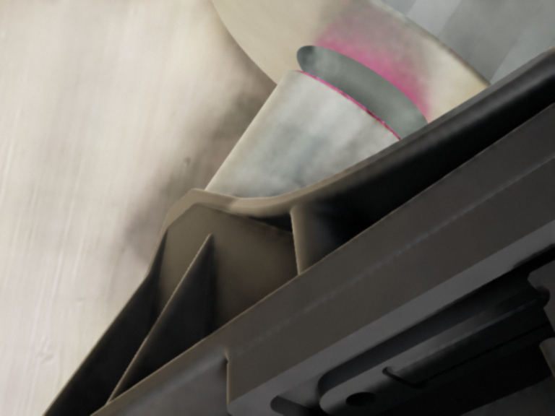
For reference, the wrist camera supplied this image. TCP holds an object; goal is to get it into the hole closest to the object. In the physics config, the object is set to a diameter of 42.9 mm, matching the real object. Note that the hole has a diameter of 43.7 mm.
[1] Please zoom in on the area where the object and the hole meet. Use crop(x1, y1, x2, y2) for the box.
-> crop(200, 0, 480, 280)
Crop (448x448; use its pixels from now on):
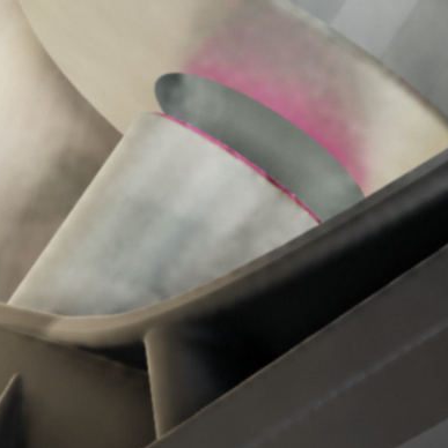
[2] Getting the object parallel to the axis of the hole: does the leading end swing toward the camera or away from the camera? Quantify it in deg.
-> 6 degrees away
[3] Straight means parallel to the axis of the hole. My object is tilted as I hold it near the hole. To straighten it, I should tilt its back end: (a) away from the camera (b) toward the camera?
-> b
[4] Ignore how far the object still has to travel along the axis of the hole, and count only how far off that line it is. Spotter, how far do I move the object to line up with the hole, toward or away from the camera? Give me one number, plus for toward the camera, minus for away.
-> +3.7 mm
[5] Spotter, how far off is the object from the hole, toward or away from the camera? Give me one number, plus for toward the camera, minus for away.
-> -3.7 mm
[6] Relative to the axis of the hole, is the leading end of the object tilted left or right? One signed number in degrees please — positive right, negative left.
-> 1
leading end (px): (239, 180)
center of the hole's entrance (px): (258, 154)
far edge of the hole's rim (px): (239, 182)
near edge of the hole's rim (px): (283, 116)
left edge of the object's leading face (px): (142, 111)
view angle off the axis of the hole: 72 degrees
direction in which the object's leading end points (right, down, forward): [0.58, -0.81, -0.06]
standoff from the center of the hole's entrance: 4.6 mm
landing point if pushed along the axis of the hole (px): (253, 159)
